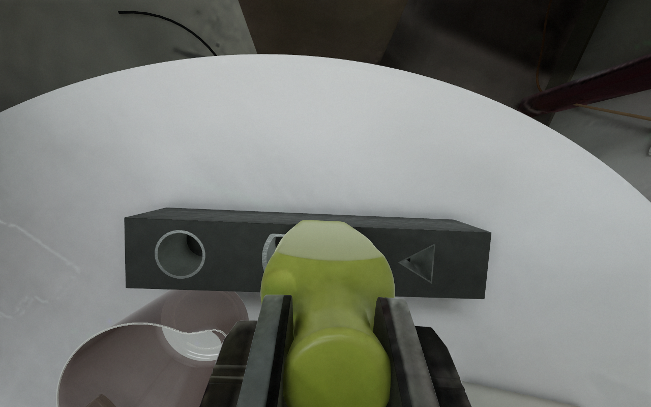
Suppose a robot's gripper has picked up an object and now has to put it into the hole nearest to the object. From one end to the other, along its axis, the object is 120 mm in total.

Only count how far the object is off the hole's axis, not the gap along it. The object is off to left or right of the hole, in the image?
Right

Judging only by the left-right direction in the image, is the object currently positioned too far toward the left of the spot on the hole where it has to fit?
No

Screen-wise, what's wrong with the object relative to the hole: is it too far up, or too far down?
It's too far up on the screen.

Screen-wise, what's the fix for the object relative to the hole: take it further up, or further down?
Take it further down on the screen.
